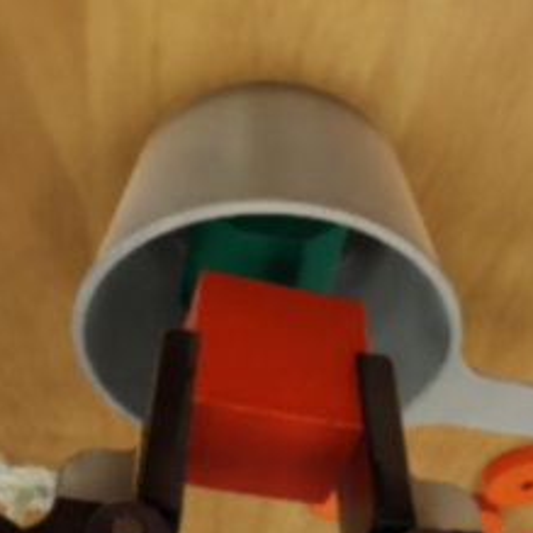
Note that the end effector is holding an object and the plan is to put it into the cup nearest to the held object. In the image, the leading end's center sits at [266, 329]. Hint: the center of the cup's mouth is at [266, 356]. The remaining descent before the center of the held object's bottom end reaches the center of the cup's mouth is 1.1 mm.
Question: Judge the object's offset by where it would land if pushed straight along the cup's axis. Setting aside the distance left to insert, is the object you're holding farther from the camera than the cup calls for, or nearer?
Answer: Nearer
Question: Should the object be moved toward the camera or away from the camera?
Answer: away from the camera
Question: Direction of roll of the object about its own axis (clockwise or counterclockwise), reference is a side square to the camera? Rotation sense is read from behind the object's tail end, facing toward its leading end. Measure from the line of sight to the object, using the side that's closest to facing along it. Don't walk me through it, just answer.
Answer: Clockwise
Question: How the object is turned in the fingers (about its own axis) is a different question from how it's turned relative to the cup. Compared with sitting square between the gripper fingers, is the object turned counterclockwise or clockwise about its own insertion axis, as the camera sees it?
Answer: Clockwise
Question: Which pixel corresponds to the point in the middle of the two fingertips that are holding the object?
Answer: [269, 372]
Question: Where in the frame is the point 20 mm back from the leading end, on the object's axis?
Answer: [265, 405]
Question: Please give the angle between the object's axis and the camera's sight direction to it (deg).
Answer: 47.0
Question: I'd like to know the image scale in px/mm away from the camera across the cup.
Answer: 2.9
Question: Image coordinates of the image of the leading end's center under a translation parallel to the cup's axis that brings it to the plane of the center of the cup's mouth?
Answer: [266, 325]
